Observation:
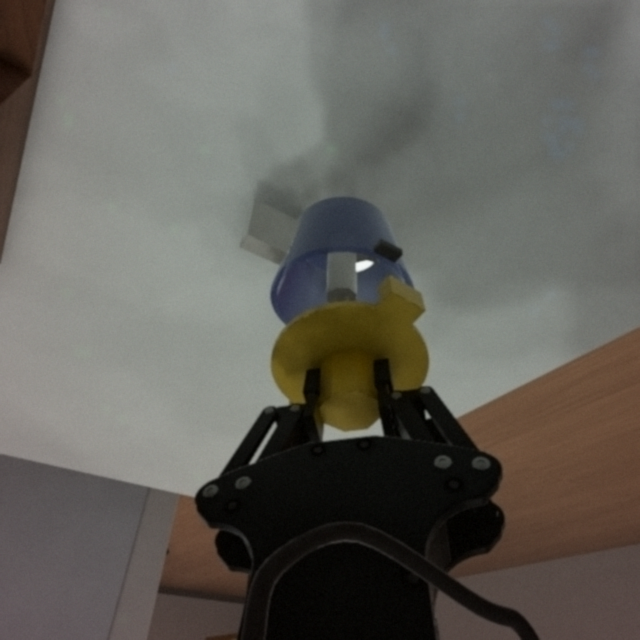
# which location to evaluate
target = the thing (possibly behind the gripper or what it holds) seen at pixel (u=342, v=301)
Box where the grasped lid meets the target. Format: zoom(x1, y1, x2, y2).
zoom(220, 200, 490, 470)
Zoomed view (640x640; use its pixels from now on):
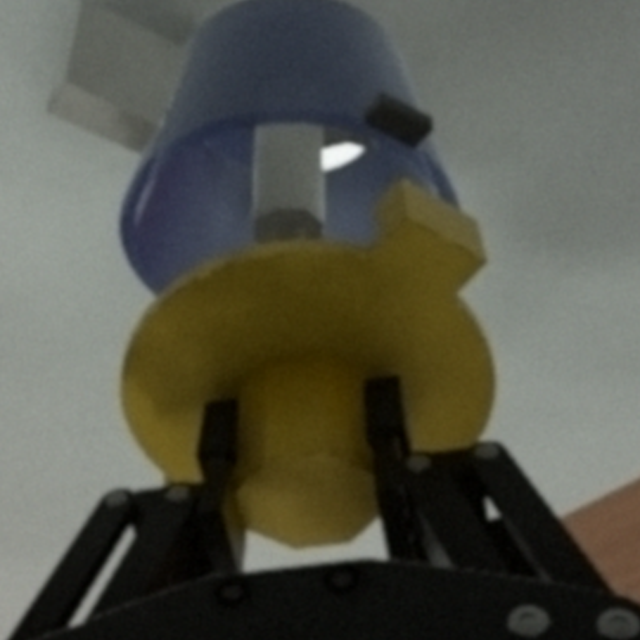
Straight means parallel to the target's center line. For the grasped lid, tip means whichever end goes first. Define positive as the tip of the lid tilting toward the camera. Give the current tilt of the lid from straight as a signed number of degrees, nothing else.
-12
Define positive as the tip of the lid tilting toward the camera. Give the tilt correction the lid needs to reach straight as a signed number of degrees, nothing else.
12
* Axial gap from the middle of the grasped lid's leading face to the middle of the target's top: 20.9 mm
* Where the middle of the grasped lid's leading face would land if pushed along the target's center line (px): (304, 273)
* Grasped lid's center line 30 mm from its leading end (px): (308, 475)
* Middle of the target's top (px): (290, 240)
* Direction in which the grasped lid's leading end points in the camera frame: [0.03, -0.62, 0.78]
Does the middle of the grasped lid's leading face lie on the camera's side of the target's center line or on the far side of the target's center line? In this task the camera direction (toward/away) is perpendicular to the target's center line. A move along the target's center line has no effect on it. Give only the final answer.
Far side
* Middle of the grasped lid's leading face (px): (305, 356)
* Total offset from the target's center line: 10.6 mm
